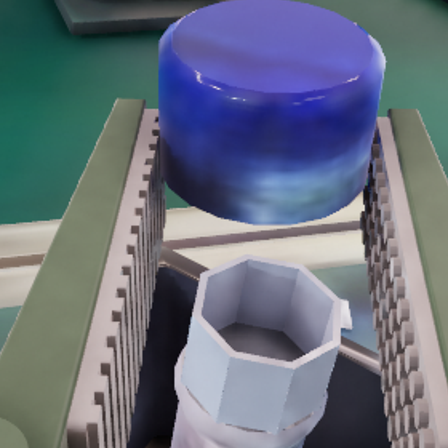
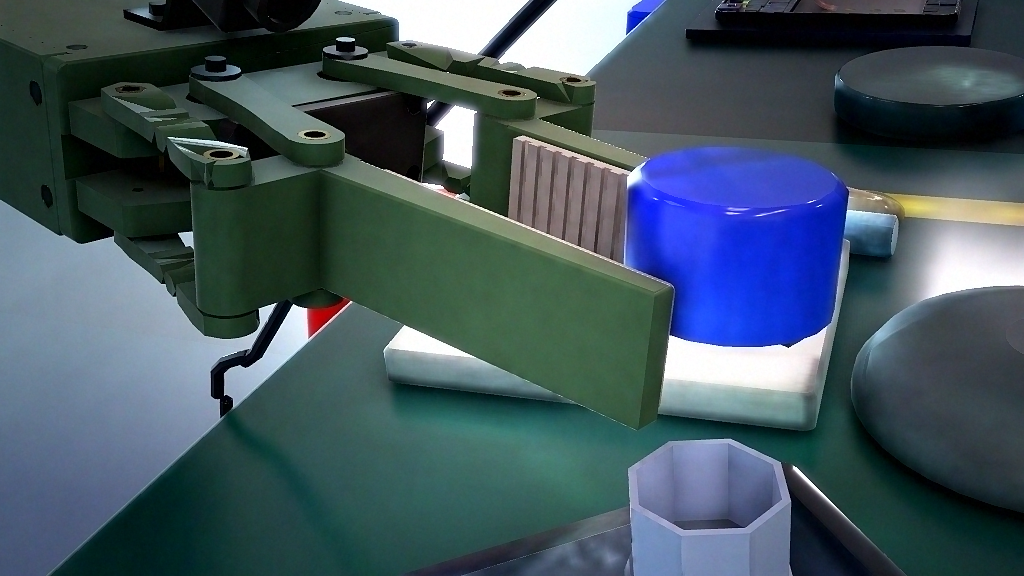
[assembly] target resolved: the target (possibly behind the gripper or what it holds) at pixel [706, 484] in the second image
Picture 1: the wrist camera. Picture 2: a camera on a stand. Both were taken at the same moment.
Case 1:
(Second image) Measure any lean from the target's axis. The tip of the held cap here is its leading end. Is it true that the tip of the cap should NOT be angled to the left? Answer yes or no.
yes

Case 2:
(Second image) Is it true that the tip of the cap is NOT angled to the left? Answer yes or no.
no

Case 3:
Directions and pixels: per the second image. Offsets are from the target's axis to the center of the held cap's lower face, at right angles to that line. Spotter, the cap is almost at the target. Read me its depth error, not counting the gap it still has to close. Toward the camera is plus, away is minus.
-5.7 mm

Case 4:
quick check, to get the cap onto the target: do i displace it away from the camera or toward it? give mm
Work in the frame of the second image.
toward the camera, 5.7 mm

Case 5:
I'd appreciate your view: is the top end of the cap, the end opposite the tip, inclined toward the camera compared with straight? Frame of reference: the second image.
No
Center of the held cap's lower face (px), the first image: (263, 159)
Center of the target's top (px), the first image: (268, 307)
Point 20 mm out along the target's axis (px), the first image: (288, 225)
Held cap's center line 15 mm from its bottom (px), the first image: (269, 79)
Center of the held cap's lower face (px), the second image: (726, 300)
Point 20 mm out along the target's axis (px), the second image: (705, 386)
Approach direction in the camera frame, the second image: [0.08, 0.89, 0.46]
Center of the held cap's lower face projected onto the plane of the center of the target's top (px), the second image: (726, 465)
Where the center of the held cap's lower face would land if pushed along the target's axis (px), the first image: (232, 304)
